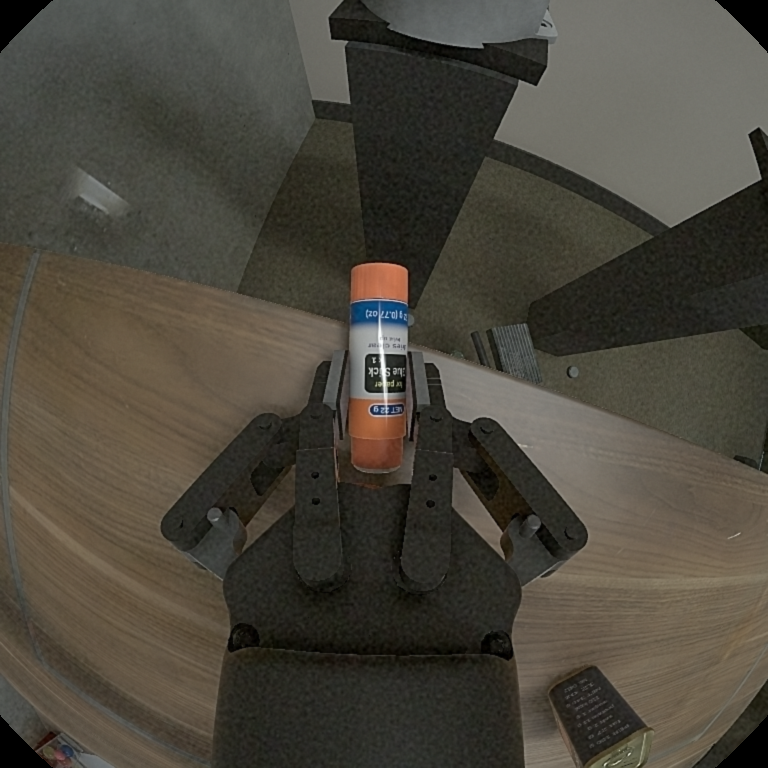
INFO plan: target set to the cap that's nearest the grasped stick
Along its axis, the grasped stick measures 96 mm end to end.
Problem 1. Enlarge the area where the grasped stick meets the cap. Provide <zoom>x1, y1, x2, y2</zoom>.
<zoom>220, 250, 530, 560</zoom>
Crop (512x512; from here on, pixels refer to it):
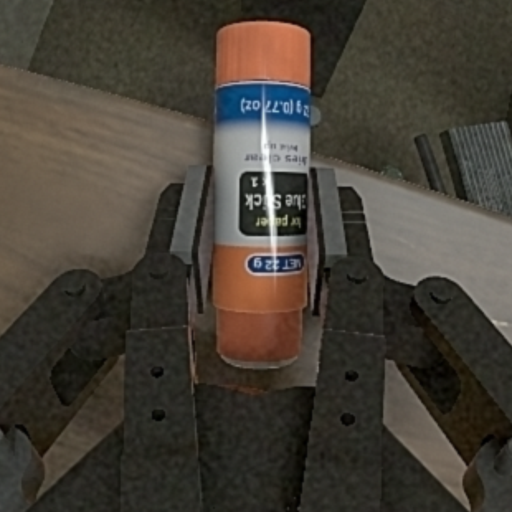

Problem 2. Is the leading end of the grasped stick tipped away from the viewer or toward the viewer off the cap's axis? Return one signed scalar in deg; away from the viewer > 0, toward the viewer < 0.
4
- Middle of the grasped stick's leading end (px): (259, 358)
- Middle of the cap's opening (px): (250, 400)
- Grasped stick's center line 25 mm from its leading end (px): (260, 275)
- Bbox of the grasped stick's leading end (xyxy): [220, 348, 297, 369]
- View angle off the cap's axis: 73 degrees
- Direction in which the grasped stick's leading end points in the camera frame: [-0.01, 1.00, 0.05]
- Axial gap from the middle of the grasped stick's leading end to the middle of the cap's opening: 13.4 mm
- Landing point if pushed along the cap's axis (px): (249, 400)
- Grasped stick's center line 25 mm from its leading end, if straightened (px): (277, 276)
